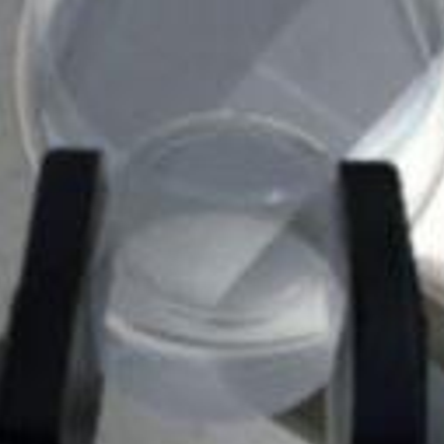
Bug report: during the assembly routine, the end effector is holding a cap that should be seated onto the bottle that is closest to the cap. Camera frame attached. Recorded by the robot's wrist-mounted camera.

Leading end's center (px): [221, 233]
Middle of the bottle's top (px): [228, 242]
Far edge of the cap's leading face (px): [215, 330]
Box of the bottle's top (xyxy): [92, 120, 362, 349]
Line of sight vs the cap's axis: 33°
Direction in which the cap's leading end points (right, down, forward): [-0.01, -0.50, 0.87]
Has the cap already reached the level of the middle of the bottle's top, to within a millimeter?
Yes
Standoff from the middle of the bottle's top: 1 mm
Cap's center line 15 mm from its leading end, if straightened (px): [216, 305]
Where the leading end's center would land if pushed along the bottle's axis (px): [222, 229]
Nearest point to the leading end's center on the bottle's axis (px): [227, 246]
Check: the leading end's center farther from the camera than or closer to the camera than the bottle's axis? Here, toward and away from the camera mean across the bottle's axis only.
Closer
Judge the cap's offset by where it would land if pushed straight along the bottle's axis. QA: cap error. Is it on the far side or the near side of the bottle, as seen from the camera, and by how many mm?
Near side, 2 mm
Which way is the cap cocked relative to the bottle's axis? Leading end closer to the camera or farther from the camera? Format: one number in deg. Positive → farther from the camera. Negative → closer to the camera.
-2
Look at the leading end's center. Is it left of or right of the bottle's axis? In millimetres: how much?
Left, 1 mm
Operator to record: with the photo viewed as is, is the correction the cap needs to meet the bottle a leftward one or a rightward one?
Rightward
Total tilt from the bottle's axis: 2°
